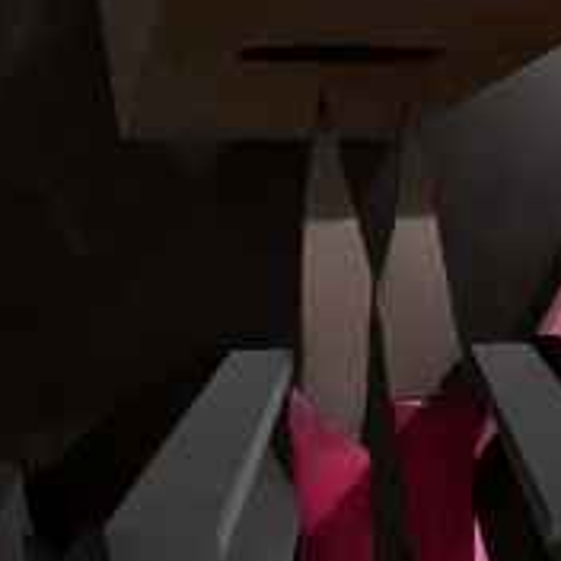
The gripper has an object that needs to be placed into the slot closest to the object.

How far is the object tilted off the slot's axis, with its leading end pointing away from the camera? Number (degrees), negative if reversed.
0

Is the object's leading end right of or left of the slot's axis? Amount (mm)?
1.8 mm right

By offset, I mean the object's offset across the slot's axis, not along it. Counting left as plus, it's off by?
-1.8 mm

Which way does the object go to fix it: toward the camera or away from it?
Toward the camera, 2.3 mm.

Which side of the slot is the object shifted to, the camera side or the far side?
The far side, 2.3 mm.

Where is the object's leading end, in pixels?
[362, 91]

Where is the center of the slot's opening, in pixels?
[343, 54]

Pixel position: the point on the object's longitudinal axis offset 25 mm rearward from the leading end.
[377, 332]

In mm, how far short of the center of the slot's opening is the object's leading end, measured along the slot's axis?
3.0 mm
